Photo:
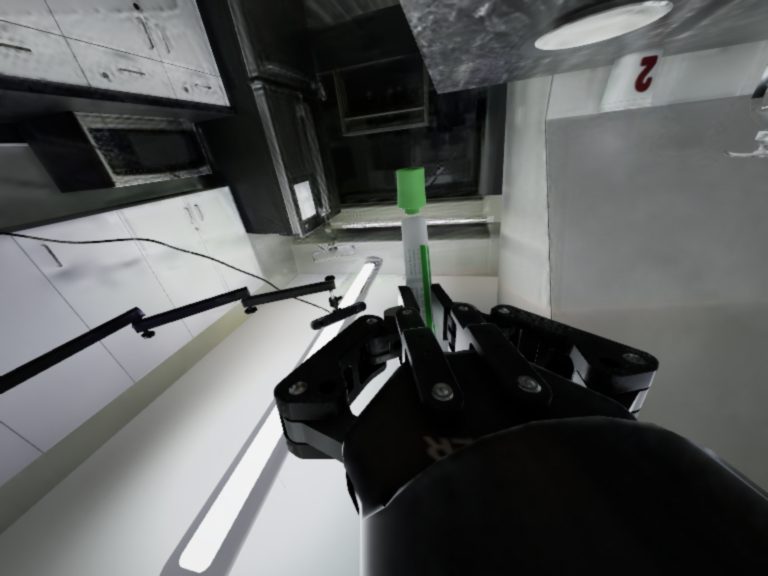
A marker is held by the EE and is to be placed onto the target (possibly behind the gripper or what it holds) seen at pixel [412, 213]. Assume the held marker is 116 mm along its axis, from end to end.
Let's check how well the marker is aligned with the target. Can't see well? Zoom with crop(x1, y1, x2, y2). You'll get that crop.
crop(350, 160, 450, 260)
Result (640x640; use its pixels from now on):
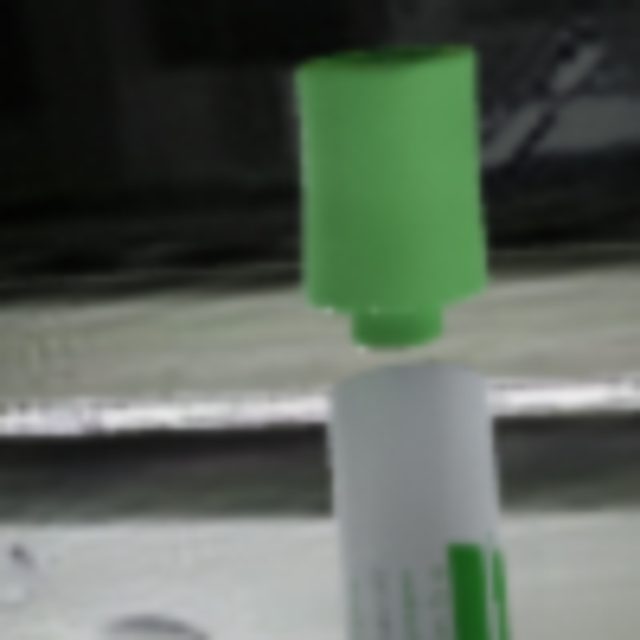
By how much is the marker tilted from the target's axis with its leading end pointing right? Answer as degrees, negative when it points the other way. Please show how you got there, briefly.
Leading end at (406, 386)
20 mm back along its center line: (421, 572)
If it were straight, that would be at (414, 565)
The difference has a component of 6.0 px right
At about 9.29 px/mm, that's 6.0 / 9.29 = 0.6 mm
Its back end leans asin(0.6 / 20) = 2° that way, so its leading end points left
=> -2
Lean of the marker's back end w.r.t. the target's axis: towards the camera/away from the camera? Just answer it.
Towards
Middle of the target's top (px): (397, 339)
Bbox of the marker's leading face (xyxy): [326, 358, 486, 412]
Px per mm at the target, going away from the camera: 2.3
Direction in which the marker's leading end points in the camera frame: [-0.07, -1.00, 0.06]
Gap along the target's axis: 5.0 mm
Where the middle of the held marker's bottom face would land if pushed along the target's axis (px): (404, 338)
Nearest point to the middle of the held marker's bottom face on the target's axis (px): (400, 387)
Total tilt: 33 degrees
